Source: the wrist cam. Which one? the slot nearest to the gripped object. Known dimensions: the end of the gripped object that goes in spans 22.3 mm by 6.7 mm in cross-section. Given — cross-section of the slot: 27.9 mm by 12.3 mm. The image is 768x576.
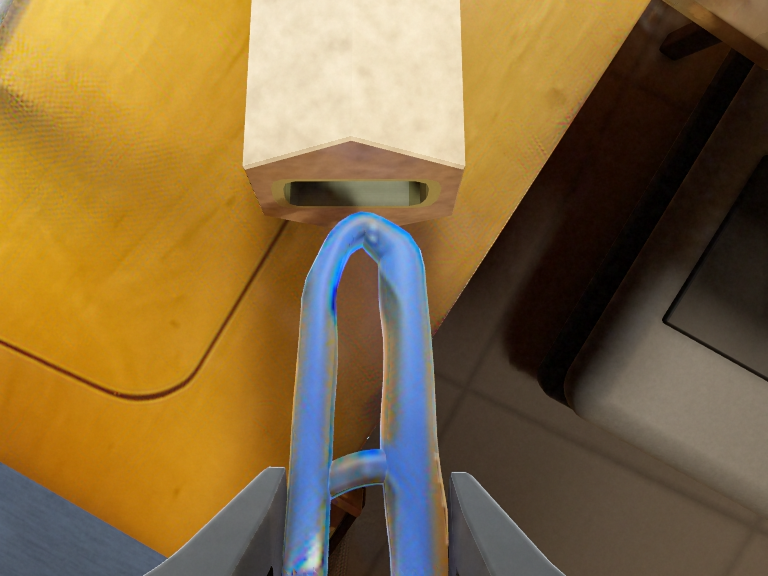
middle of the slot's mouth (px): [356, 194]
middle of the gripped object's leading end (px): [365, 217]
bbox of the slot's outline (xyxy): [283, 181, 429, 206]
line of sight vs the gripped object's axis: 65°
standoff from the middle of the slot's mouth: 8.1 mm
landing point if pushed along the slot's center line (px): [365, 175]
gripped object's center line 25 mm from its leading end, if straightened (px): [364, 355]
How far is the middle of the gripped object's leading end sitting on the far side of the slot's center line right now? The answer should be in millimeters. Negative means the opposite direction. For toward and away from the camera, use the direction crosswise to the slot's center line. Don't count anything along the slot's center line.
-8.8
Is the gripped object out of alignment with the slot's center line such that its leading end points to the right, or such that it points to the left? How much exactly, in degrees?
0°
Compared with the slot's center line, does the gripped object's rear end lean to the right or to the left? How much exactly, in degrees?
0°
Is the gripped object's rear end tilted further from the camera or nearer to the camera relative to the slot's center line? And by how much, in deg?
4° nearer
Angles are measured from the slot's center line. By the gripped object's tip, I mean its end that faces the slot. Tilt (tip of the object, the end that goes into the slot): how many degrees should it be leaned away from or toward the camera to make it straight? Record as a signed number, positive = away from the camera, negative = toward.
-4°
